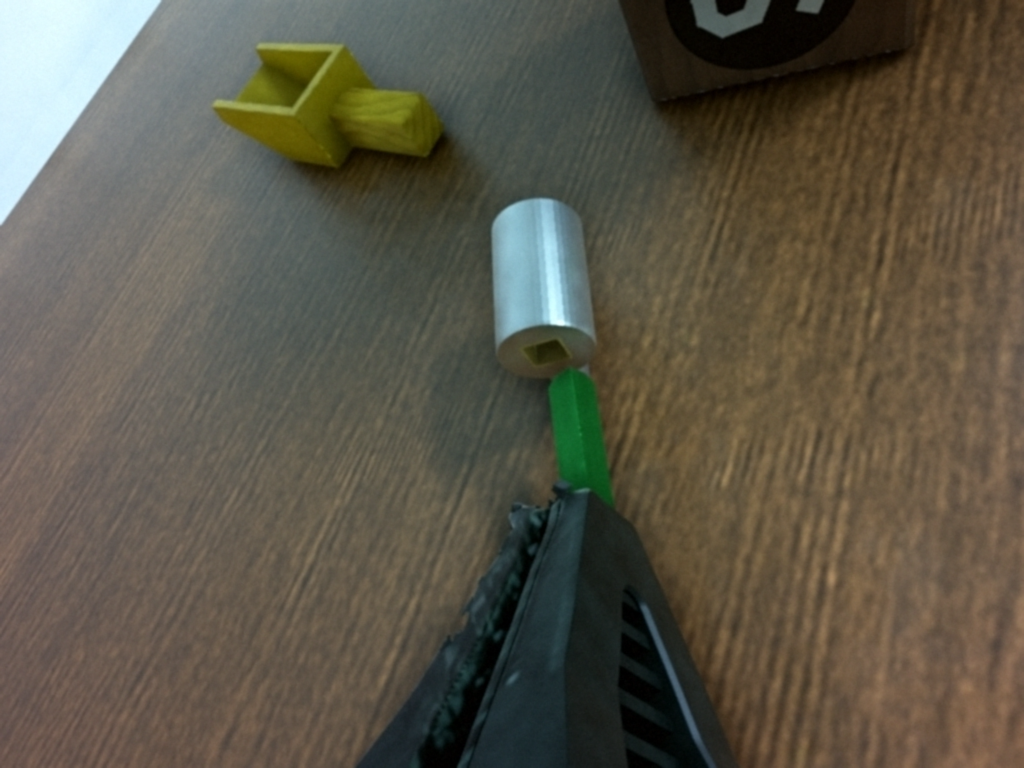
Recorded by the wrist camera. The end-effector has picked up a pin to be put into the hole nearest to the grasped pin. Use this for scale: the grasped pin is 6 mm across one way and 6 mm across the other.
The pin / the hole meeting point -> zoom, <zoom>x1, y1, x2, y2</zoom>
<zoom>400, 300, 660, 560</zoom>
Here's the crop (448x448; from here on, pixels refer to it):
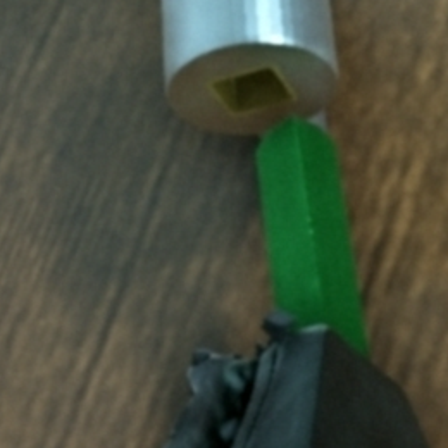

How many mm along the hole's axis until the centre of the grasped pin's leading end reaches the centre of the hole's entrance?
5.0 mm

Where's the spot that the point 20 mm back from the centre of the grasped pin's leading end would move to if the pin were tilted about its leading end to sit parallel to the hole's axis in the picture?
(309, 308)

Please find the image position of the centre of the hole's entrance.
(252, 91)

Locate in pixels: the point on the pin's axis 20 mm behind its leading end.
(318, 308)

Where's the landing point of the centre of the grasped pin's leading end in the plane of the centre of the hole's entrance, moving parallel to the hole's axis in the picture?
(288, 86)

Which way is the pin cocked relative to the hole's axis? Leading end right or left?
Left

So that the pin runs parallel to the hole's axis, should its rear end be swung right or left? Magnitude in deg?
Left, 2°

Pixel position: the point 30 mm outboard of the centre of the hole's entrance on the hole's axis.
(273, 362)

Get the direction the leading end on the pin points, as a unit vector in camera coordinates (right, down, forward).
[-0.08, -0.86, 0.50]

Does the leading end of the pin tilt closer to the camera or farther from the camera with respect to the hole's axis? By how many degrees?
Closer, 1°

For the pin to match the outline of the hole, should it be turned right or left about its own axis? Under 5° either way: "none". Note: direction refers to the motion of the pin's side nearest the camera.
Right

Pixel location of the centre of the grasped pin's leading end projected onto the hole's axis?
(255, 131)

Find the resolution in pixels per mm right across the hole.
9.5
